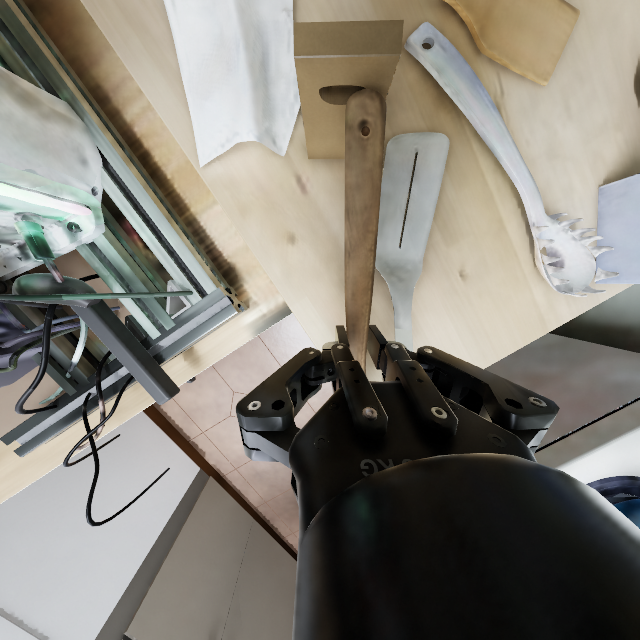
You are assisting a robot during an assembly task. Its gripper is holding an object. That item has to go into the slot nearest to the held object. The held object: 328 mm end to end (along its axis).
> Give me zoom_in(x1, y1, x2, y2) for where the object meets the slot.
zoom_in(250, 20, 510, 280)
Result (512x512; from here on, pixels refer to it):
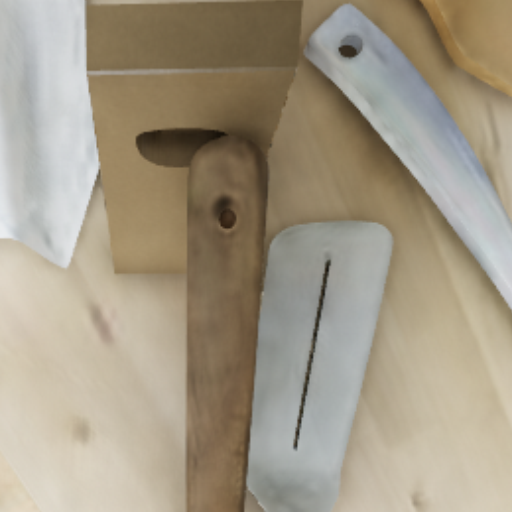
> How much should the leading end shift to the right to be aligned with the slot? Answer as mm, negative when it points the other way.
-16.3
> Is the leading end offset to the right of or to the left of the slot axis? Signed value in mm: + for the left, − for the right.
-16.3
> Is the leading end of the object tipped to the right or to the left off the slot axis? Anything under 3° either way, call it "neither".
neither
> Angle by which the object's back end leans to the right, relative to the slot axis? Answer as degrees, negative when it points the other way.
0
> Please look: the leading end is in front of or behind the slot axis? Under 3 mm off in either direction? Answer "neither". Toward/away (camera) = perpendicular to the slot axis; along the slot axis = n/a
neither
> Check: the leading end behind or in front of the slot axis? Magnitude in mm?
0.4 mm in front
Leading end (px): (227, 149)
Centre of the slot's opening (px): (181, 148)
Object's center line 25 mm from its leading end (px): (224, 232)
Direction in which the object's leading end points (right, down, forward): [0.00, -0.98, -0.18]
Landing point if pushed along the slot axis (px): (228, 142)
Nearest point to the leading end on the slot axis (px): (180, 156)
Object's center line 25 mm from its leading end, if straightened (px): (224, 233)
